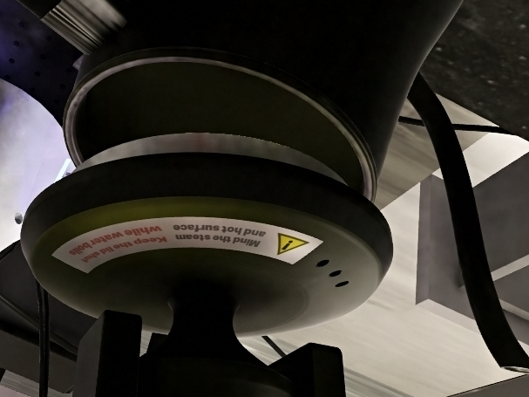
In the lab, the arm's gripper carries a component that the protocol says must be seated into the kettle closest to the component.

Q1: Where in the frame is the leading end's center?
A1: (207, 216)

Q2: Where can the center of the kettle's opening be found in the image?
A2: (212, 175)

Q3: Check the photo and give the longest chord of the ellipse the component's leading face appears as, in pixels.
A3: 295 px

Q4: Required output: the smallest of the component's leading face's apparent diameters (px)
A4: 141 px

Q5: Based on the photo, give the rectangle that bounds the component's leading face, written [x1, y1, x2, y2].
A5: [60, 131, 355, 273]

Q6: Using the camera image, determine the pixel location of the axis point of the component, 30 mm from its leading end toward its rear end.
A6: (202, 343)

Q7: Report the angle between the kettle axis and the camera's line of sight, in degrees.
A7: 54 degrees

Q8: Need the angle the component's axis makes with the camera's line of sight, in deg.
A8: 62 degrees

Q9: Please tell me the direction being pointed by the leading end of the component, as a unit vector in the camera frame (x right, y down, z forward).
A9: [0.04, -0.83, 0.56]

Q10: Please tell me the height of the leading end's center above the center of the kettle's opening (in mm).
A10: 14.7 mm

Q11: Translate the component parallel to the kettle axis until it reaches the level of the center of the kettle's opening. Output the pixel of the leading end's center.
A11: (221, 168)

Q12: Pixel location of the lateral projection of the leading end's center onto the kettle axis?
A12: (197, 222)

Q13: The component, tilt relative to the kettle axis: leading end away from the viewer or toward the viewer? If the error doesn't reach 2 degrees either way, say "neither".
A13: Toward

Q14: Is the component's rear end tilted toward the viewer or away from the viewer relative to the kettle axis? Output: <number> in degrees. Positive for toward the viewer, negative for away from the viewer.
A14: -3

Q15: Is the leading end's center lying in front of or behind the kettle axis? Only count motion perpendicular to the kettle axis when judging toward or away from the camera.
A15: In front

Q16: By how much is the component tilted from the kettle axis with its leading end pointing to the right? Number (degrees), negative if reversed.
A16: -13

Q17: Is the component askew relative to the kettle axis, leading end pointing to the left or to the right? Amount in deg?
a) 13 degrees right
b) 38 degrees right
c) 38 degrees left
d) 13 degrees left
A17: d

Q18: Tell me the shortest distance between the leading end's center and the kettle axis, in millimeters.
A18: 4.3 mm
